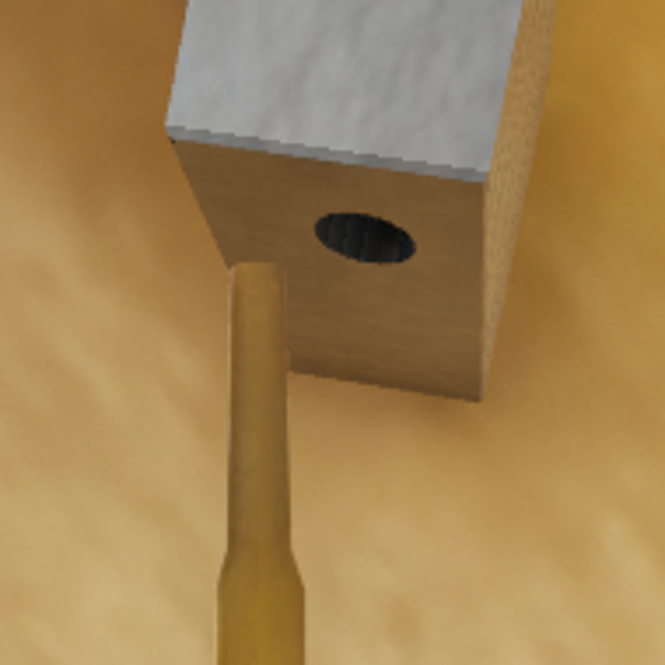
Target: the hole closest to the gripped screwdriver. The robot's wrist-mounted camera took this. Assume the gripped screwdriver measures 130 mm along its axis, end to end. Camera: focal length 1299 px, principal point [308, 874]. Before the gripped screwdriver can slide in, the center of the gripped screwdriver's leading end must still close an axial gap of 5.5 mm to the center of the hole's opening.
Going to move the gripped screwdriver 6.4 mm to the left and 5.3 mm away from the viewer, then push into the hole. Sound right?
No. That move goes the wrong way. Tilt the gripped screwdriver's back end 12° to the left and 5° toward the viewer, pivoting on its leading end. Shift the gripped screwdriver 6.4 mm to the right and 5.3 mm away from the viewer. Then slide it straight in.
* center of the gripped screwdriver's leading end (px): [257, 270]
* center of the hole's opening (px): [364, 239]
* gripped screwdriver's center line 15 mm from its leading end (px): [259, 518]
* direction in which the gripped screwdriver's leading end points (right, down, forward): [0.00, -0.98, -0.18]
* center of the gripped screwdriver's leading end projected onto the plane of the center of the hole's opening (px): [274, 181]
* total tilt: 13°
